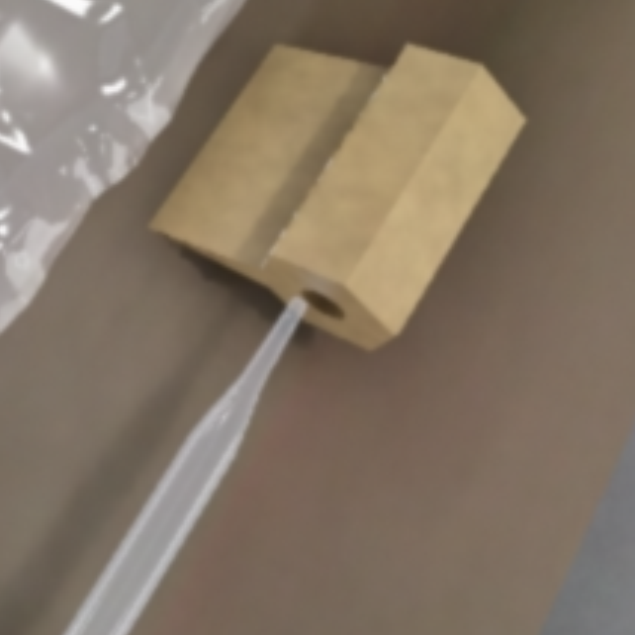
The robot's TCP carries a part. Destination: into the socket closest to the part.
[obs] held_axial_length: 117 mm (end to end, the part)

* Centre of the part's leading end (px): (299, 302)
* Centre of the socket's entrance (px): (323, 304)
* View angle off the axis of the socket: 72°
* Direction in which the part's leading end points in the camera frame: [0.52, -0.75, 0.40]
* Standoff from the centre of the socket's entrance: 1.0 mm
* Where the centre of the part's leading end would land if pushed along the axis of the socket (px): (303, 297)

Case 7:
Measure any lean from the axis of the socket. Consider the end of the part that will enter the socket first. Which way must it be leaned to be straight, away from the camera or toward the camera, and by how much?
Toward the camera, 7°

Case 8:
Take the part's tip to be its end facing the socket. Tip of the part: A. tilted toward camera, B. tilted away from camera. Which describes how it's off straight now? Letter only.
B

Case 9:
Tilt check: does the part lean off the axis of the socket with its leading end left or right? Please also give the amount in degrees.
Left, 1°

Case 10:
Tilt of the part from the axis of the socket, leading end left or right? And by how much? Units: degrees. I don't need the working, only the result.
Left, 1°

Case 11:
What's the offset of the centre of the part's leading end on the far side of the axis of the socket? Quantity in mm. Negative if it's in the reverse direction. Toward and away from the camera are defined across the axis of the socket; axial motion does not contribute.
2.2

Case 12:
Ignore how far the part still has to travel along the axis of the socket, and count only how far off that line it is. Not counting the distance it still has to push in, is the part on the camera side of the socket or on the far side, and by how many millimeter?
On the far side, 2.2 mm.
